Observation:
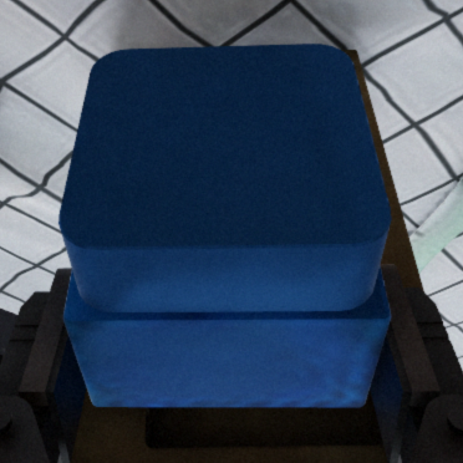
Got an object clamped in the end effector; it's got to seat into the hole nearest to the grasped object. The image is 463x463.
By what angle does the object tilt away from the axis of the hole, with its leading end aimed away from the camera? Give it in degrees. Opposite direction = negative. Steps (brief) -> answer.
If it were straight, the object would be seen about 31° from end-on
It's seen about 34° from end-on
Its rear end leans 34 - 31 = 3° away from the camera, so its leading end points toward the camera
=> -3
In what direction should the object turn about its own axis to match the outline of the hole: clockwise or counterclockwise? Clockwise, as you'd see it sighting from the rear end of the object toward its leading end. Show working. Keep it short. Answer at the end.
Across its leading end, its midline runs from [106, 292] to [346, 290]
Matched to the hole, that would run from [105, 295] to [346, 287]
So it's rolled about 2° clockwise
=> counterclockwise
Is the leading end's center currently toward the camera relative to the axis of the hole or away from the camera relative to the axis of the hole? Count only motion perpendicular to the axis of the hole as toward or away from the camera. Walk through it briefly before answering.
Leading end at [225, 291], hole at [268, 322]
Gap along the axis ≈ 18.4 mm
Pushed straight in, it lands at [224, 324]
Its miss has a component of 7.1 px toward the camera
Scale that way ≈ 3.19 px/mm
Offset = 7.1 / 3.19 = 2.2 mm
=> toward
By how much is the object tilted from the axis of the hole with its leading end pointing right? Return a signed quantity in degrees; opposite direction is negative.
+2
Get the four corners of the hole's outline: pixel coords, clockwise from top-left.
[152, 227], [366, 223], [416, 444], [144, 448]
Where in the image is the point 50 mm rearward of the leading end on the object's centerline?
[222, 155]
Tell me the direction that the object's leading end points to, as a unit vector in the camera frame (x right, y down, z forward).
[0.05, 0.71, 0.70]
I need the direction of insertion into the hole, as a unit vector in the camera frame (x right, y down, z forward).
[0.02, 0.66, 0.75]
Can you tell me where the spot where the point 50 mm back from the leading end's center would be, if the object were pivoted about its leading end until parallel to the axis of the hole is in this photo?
[229, 166]
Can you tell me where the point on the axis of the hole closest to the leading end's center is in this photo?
[273, 289]
